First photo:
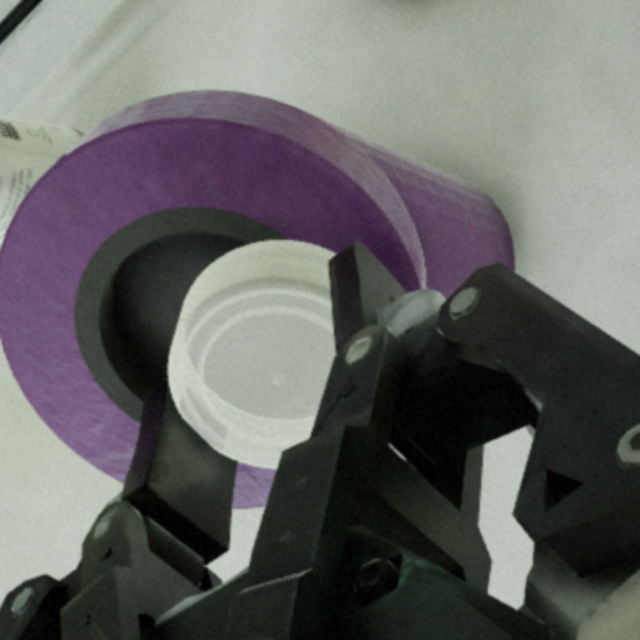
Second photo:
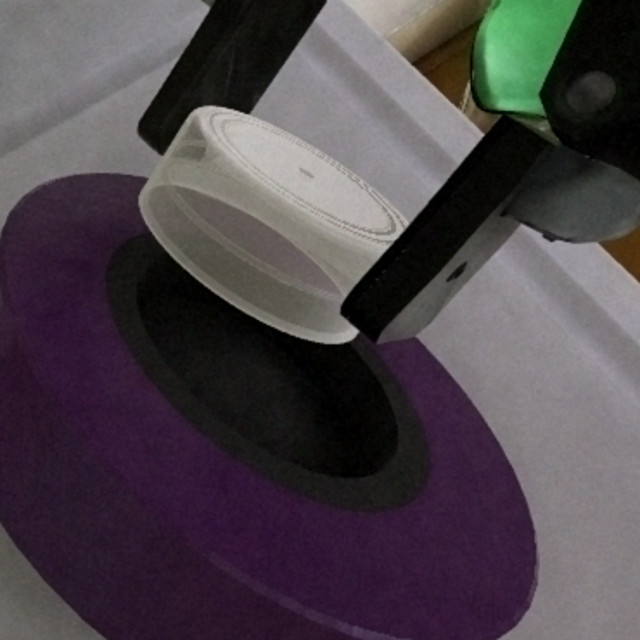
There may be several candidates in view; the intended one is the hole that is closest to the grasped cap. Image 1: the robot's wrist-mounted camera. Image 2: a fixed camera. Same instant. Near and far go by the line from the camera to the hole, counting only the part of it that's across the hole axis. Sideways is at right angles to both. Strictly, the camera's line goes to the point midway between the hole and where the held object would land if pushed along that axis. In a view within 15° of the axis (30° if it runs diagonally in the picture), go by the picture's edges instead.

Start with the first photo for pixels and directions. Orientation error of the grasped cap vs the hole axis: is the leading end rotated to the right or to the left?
left

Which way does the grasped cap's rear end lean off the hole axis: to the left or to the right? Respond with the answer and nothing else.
right

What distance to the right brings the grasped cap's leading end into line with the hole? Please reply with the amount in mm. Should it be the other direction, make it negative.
-16

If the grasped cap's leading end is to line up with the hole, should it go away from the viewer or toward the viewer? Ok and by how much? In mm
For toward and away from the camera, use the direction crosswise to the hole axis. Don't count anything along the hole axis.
away, 9 mm

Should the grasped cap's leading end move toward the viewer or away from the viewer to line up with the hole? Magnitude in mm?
away, 9 mm
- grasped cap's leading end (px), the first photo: [283, 336]
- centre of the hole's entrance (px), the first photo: [205, 334]
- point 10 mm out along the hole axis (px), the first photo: [196, 356]
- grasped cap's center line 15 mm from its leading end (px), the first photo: [279, 373]
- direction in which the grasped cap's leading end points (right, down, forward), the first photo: [0.05, -0.50, 0.86]
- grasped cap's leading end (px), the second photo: [247, 256]
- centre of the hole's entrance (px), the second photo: [266, 351]
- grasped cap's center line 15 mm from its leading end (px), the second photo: [295, 188]
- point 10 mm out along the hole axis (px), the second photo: [301, 308]
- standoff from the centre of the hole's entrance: 6 mm
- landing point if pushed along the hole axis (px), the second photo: [230, 278]
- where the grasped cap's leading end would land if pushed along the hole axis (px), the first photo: [286, 324]

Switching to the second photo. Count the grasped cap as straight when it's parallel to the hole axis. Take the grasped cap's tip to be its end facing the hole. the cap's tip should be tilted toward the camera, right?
no

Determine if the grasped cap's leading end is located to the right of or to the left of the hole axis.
left
